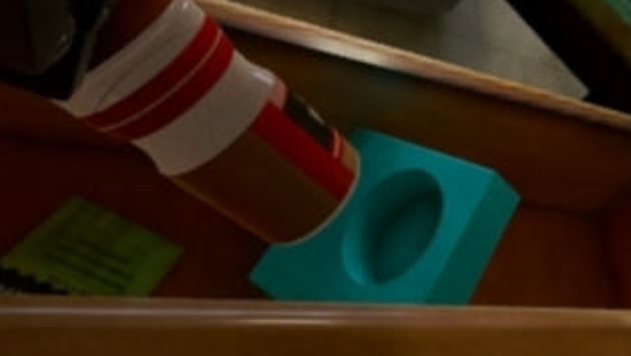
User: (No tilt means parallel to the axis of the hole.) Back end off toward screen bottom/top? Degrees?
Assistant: Toward screen top, 3°
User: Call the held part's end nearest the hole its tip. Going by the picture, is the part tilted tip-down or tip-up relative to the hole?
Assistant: tip-down
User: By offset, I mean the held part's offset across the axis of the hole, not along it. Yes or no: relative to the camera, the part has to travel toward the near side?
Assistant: Yes
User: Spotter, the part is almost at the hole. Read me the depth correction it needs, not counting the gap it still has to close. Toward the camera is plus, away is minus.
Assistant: +27 mm
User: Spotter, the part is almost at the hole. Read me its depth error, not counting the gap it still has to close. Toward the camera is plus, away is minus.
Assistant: -27 mm
